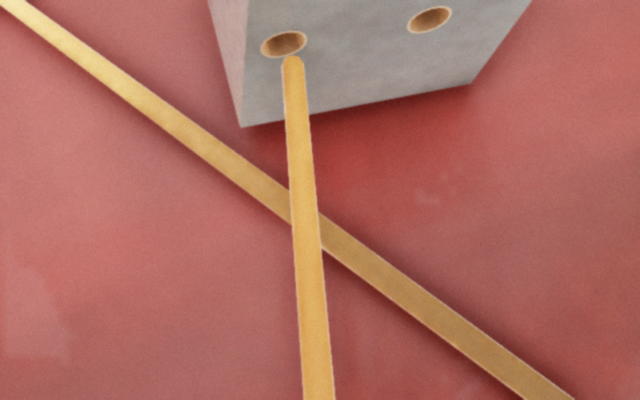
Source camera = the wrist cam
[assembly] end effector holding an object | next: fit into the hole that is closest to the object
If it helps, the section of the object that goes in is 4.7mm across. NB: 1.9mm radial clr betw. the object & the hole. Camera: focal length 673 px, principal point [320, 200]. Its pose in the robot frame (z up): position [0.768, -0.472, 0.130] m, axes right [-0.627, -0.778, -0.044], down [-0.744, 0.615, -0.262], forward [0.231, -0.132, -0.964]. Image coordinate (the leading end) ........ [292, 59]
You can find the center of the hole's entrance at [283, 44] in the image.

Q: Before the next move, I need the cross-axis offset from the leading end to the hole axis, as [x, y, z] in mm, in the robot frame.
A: [0.3, 0.6, -3.3]
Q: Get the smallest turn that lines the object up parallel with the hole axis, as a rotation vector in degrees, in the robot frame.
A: [0, 0, 10]
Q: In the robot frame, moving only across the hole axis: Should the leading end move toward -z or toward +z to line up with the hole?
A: -z
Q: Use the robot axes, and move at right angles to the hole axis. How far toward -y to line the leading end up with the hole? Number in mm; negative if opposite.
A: -1
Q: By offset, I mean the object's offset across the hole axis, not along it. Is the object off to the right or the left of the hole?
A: It's off to the right.
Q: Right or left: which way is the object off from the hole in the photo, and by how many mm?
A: Right, 1 mm
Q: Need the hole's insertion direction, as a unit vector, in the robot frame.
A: [0.92, -0.40, 0.00]
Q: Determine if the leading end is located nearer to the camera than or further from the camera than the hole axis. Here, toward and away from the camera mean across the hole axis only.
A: nearer
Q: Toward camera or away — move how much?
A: 3 mm away from the camera.
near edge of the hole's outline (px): [280, 34]
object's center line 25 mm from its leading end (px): [302, 183]
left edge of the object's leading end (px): [281, 60]
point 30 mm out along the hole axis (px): [323, 183]
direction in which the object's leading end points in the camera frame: [-0.08, -0.96, 0.27]
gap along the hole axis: 5 mm
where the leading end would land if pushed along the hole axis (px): [285, 35]
